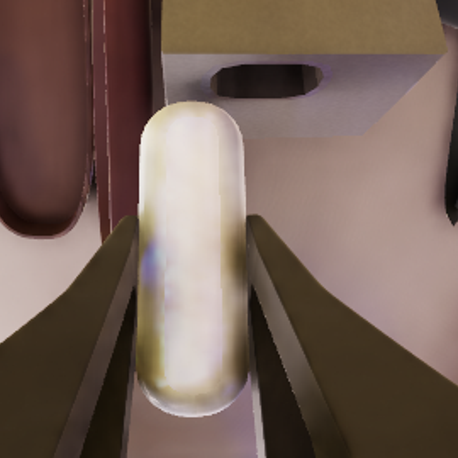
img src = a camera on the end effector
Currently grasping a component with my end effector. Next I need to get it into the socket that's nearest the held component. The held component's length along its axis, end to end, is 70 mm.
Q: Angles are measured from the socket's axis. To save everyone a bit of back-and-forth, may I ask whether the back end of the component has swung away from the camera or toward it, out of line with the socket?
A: Toward
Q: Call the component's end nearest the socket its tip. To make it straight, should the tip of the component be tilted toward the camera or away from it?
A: The tip should be tilted 2° toward the camera.
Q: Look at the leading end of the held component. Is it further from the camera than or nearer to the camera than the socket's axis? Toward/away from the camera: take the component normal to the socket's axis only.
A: Further
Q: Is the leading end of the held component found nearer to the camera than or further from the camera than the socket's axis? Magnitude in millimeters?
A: Further, 5 mm
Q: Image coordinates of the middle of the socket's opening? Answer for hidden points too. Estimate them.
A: [266, 82]
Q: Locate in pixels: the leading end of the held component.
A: [191, 105]
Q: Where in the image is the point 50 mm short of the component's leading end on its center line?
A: [192, 324]
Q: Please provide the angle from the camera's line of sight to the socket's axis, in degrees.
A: 67 degrees
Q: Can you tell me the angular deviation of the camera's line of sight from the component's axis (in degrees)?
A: 68 degrees
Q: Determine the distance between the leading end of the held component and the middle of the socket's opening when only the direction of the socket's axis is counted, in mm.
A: 3 mm
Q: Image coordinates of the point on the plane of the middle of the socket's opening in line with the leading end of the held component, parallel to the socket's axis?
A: [191, 94]
